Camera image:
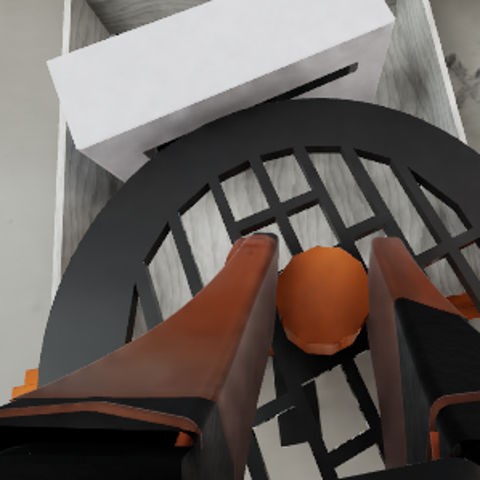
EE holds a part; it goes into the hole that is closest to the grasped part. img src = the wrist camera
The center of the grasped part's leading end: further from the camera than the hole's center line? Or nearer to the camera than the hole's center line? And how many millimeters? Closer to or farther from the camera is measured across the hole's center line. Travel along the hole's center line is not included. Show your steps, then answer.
Leading end at [234, 116], hole at [257, 108]
Gap along the axis ≈ 3.2 mm
Pushed straight in, it lands at [231, 108]
Its miss has a component of 10.5 px nearer to the camera
Scale that way ≈ 1.19 px/mm
Offset = 10.5 / 1.19 = 8.8 mm
Final answer: nearer, 8.8 mm
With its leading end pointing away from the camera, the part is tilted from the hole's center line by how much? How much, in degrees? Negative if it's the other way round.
10
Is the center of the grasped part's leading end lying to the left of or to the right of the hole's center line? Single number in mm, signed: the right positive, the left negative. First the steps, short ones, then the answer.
Leading end at [234, 116], hole at [257, 108]
Gap along the axis ≈ 3.2 mm
Pushed straight in, it lands at [231, 108]
Its miss has a component of 23.2 px to the left
Scale that way ≈ 2.73 px/mm
Offset = 23.2 / 2.73 = 8.5 mm
Final answer: -8.5
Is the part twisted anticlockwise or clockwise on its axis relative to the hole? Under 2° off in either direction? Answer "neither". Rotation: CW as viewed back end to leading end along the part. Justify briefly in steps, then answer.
Across its leading end, its midline runs from [193, 130] to [273, 102]
Matched to the hole, that would run from [194, 132] to [273, 100]
So it's rolled about 5° clockwise
Final answer: clockwise
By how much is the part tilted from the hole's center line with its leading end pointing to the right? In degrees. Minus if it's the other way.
0
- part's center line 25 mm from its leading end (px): [260, 171]
